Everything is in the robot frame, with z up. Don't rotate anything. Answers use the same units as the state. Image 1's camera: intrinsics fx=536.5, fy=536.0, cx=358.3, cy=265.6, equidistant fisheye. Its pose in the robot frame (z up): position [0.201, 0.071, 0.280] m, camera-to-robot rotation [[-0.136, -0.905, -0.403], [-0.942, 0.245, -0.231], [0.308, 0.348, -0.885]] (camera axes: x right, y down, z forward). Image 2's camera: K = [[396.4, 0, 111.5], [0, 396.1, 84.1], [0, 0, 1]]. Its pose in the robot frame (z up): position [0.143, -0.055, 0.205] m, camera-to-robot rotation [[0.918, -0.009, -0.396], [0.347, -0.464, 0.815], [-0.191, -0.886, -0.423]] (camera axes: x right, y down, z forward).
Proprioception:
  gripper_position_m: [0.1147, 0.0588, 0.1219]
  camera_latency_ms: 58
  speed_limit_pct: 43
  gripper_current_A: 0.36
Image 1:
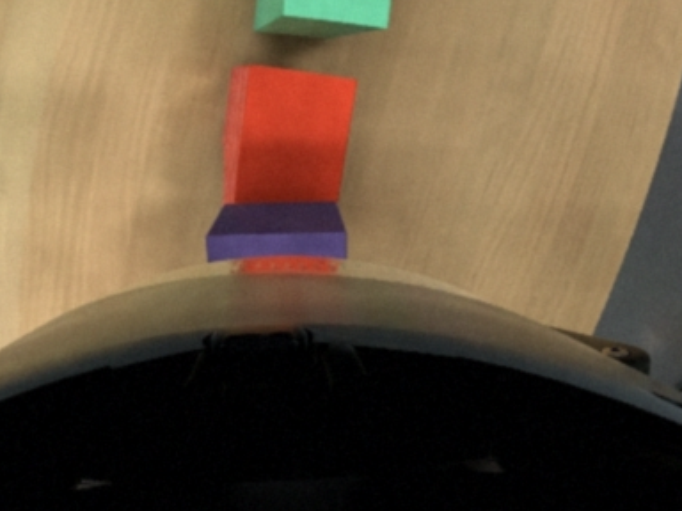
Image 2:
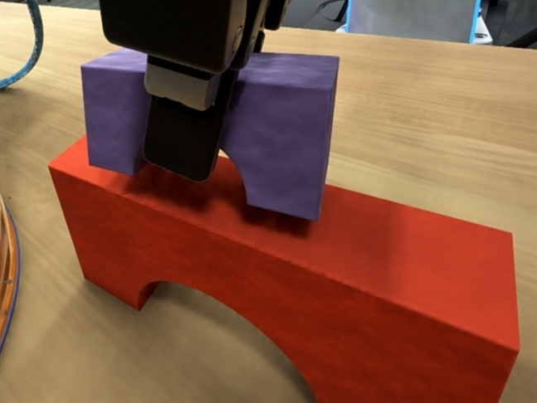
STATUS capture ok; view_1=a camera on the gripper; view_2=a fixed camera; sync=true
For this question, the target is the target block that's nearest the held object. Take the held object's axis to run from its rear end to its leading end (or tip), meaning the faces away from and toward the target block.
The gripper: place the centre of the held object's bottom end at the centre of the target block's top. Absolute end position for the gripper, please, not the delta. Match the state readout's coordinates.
[0.1200, 0.0580, 0.1115]
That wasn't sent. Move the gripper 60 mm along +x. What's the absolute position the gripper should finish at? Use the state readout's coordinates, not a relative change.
[0.1747, 0.0588, 0.1219]
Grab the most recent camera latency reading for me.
58 ms
